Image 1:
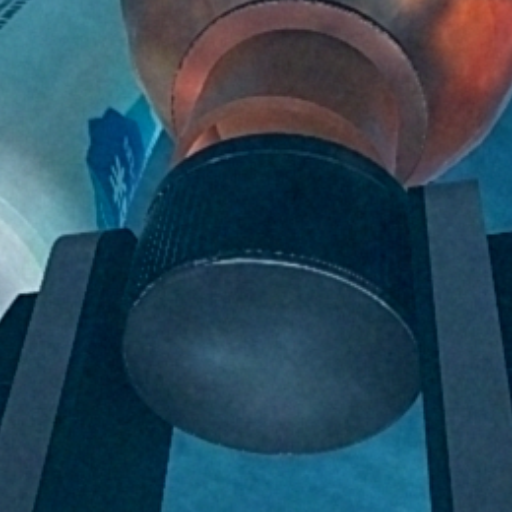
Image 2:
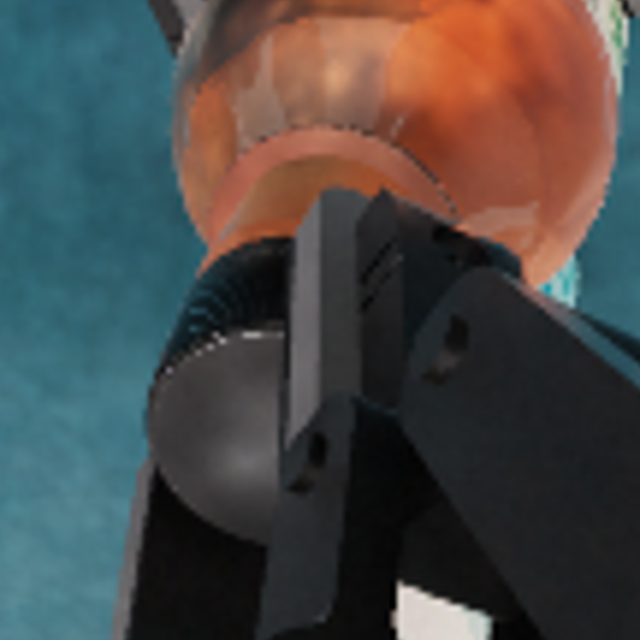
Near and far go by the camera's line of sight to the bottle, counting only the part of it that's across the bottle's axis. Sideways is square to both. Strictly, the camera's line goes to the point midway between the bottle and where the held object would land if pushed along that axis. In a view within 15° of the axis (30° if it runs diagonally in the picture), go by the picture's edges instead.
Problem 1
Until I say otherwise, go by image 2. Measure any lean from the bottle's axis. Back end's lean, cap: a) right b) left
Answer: a
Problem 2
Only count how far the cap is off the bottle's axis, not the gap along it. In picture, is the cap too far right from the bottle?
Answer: Yes
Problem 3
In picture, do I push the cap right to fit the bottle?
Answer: No
